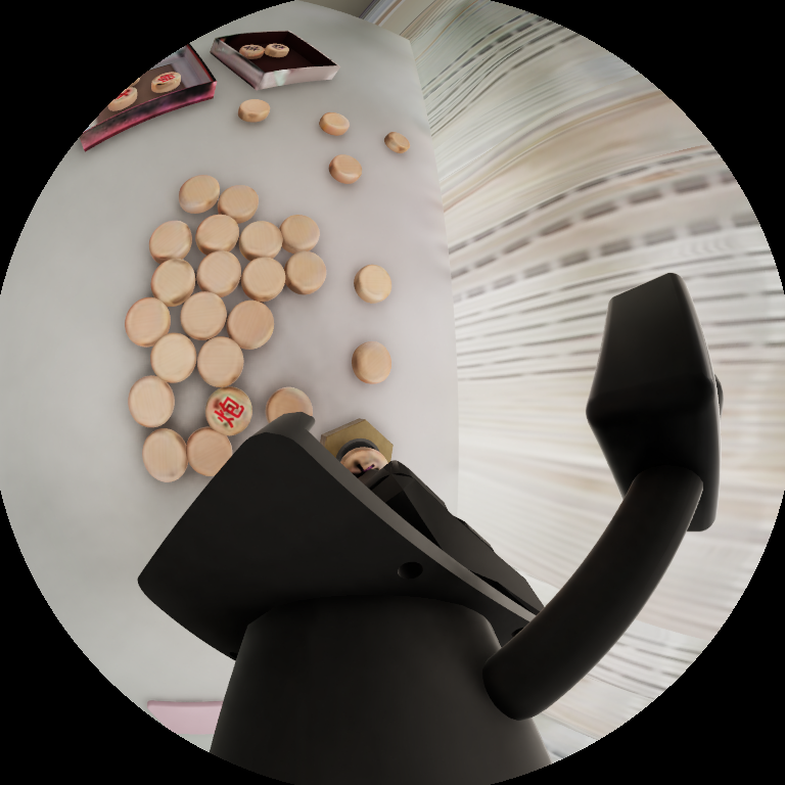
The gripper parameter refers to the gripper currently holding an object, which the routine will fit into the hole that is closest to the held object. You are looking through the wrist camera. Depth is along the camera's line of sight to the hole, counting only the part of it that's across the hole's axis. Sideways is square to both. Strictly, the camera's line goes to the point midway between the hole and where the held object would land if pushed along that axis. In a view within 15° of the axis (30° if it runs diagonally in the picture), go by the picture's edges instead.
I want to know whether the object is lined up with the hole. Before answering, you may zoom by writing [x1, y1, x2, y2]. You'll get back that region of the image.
[300, 410, 430, 540]
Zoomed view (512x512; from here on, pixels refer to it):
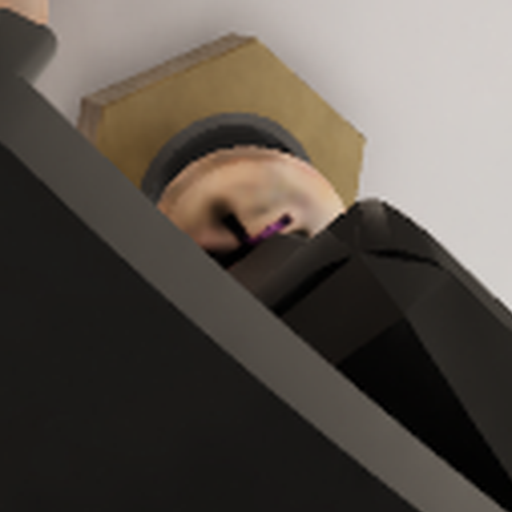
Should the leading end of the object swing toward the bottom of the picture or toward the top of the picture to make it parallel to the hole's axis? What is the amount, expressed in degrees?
Down, 7°
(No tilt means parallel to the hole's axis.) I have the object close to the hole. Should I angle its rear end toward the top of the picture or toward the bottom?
Top
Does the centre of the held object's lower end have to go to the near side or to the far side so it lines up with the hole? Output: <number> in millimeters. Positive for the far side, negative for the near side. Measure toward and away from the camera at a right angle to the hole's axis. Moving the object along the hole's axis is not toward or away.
7
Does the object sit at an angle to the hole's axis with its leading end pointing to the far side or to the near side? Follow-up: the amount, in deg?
Far side, 16°
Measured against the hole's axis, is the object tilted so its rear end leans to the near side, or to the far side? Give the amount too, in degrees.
Near side, 16°
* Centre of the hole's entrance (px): (230, 210)
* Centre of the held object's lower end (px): (243, 234)
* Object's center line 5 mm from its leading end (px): (250, 243)
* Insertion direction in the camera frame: [-0.56, 0.01, 0.83]
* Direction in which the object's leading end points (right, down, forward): [-0.29, 0.03, 0.96]
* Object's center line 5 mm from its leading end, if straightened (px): (260, 242)
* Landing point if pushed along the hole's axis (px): (190, 209)
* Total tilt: 17°
